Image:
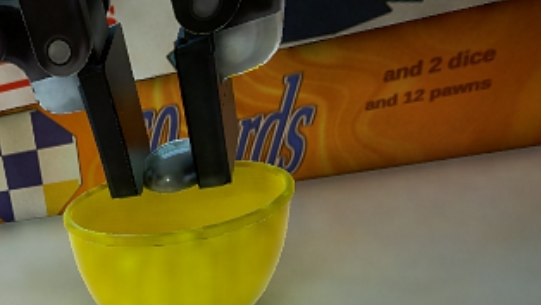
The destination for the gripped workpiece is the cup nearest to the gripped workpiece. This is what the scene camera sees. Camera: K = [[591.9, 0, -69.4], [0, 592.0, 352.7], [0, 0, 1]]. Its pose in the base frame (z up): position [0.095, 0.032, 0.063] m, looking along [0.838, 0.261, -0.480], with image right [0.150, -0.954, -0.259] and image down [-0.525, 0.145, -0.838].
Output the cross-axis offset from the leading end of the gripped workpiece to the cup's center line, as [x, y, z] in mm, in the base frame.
[0.9, 2.2, 0.0]
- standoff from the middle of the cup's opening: 5 mm
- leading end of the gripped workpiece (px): (178, 176)
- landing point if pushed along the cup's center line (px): (179, 194)
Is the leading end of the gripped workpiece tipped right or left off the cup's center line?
right
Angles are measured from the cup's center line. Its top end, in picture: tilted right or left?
left
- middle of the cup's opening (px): (170, 195)
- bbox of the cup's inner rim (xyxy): [71, 161, 283, 235]
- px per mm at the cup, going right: 4.0
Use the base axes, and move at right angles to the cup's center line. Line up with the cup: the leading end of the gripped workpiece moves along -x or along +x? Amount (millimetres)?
1 mm +x
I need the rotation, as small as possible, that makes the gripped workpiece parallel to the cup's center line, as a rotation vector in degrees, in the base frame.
[10, 16, 0]
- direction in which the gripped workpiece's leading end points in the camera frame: [0.45, 0.63, 0.64]
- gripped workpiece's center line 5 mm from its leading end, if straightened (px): (177, 158)
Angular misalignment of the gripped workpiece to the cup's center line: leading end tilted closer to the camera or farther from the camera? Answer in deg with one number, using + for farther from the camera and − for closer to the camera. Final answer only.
17
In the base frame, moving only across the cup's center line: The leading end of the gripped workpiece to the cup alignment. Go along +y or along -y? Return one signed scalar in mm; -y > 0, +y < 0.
-2
